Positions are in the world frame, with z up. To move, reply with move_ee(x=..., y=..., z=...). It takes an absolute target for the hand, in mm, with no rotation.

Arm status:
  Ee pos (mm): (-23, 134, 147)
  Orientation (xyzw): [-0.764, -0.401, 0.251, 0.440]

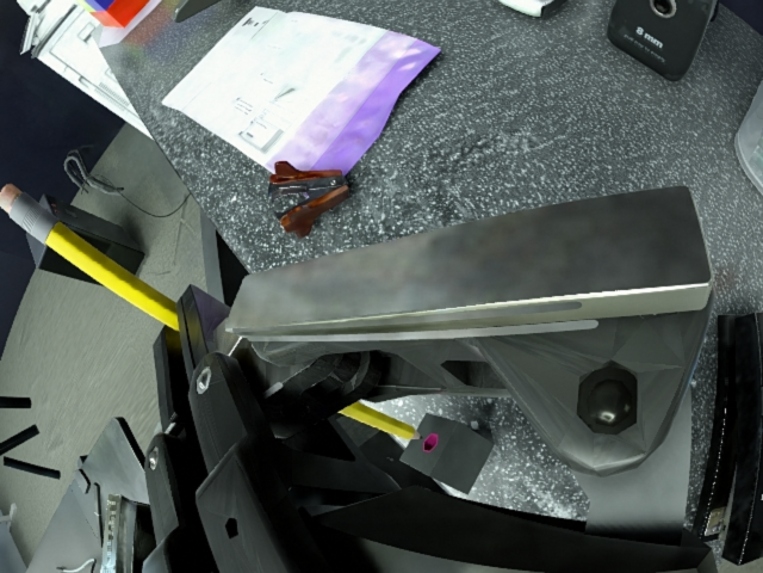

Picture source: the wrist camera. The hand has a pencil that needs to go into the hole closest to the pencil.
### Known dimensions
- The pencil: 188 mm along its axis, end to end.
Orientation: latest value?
[-0.764, -0.401, 0.251, 0.440]
